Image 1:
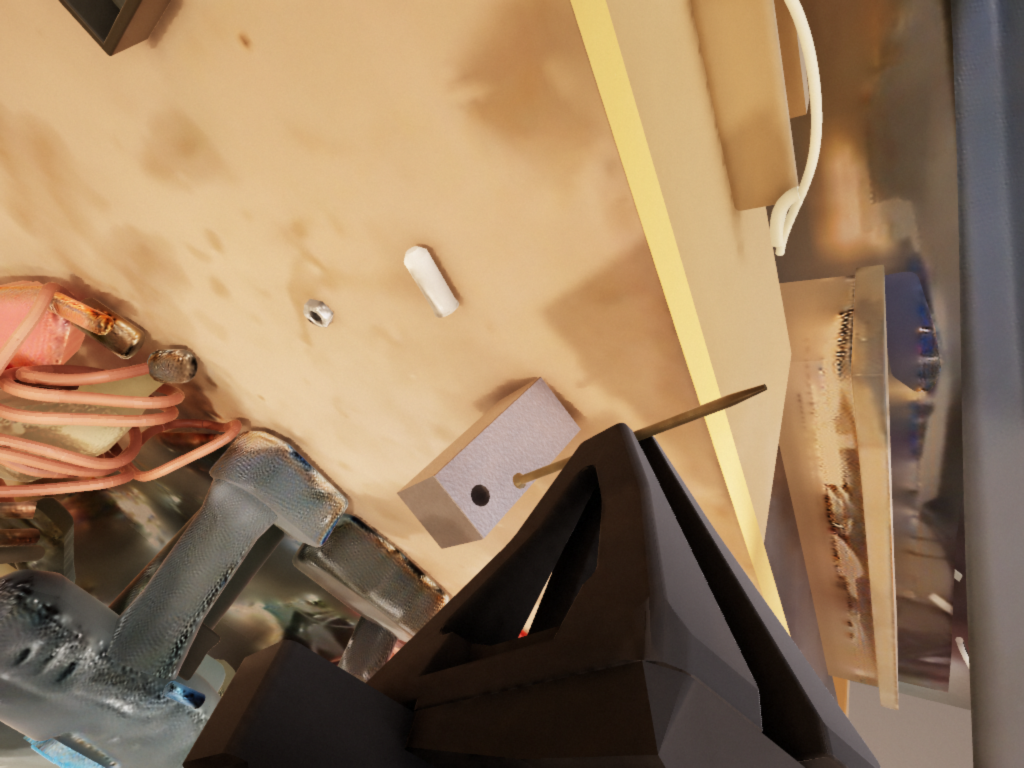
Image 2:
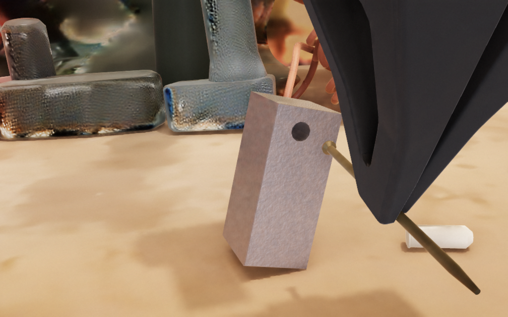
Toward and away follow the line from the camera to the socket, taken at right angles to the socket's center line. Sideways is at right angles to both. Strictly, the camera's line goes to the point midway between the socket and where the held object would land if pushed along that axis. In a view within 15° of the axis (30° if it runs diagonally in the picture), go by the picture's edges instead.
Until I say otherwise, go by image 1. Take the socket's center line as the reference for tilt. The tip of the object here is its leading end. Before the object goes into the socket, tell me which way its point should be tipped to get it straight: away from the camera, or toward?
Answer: Away
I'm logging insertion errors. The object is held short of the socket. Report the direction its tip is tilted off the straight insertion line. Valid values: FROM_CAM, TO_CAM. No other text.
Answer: TO_CAM
